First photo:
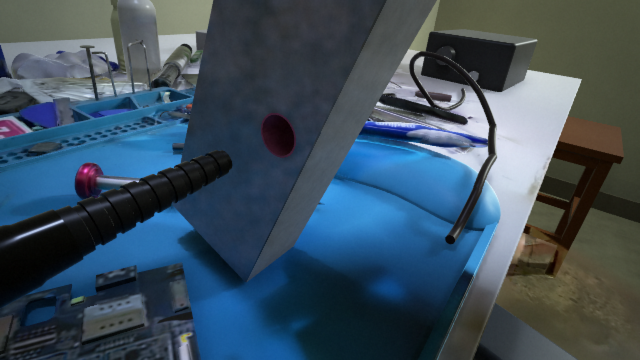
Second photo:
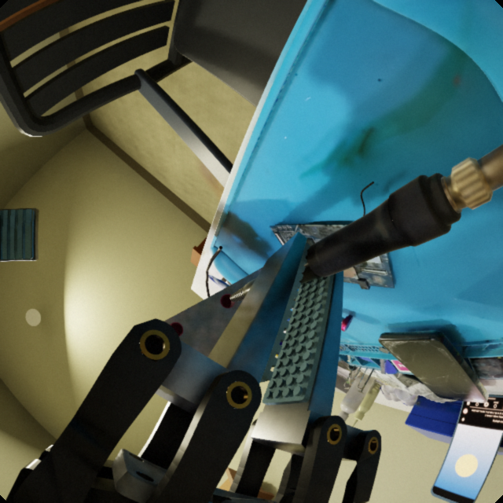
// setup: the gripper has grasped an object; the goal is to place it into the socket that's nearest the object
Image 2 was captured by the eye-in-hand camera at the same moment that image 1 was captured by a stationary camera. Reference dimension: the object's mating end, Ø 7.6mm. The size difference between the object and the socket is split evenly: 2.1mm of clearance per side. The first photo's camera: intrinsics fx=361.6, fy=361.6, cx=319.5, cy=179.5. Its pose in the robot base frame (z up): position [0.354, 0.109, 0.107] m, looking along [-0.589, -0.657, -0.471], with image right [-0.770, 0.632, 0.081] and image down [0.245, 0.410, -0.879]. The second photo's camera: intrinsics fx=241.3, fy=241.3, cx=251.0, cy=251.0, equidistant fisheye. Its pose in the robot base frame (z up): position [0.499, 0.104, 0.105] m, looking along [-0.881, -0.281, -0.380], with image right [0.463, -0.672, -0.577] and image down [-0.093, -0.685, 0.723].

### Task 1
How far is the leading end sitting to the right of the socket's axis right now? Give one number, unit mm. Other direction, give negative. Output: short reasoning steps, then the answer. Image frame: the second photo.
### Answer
Leading end at [233, 298], socket at [227, 301]
Gap along the axis ≈ 18.7 mm
Pushed straight in, it lands at [229, 300]
Its miss has a component of 1.5 px right
Scale that way ≈ 1.11 px/mm
Offset = 1.5 / 1.11 = 1.4 mm
Final answer: 1.4

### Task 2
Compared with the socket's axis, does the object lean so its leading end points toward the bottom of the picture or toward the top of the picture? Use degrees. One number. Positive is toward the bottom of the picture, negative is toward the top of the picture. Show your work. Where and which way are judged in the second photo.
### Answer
Leading end at [233, 298]
50 mm back along its center line: [258, 287]
If it were straight, that would be at [248, 291]
The difference has a component of 3.7 px toward the top of the picture
At about 1.59 px/mm, that's 3.7 / 1.59 = 2.3 mm
Its tail end leans asin(2.3 / 50) = 3° that way, so its leading end points toward the bottom of the picture
Final answer: 3

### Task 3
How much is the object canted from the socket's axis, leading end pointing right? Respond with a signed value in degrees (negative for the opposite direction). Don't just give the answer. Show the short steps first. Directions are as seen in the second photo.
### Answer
Leading end at [233, 298]
50 mm back along its center line: [258, 287]
If it were straight, that would be at [248, 291]
The difference has a component of 9.5 px right
At about 1.55 px/mm, that's 9.5 / 1.55 = 6.1 mm
Its tail end leans asin(6.1 / 50) = 7° that way, so its leading end points left
Final answer: -7
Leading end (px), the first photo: [226, 159]
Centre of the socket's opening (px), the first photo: [277, 135]
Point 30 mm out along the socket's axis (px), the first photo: [188, 170]
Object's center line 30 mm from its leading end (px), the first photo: [101, 218]
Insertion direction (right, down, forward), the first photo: [0.57, -0.35, 0.74]
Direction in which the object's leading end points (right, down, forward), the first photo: [0.63, -0.42, 0.65]
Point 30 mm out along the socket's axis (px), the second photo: [234, 298]
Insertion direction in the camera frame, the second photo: [-0.27, 0.27, 0.92]
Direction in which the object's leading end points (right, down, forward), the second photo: [-0.38, 0.31, 0.87]
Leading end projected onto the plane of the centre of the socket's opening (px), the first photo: [276, 139]

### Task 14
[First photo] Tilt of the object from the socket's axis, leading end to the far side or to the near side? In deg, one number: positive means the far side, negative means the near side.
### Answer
-7

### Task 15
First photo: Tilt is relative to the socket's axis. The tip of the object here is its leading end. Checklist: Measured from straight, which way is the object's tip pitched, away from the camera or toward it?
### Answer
The tip is pitched 7° toward the camera.
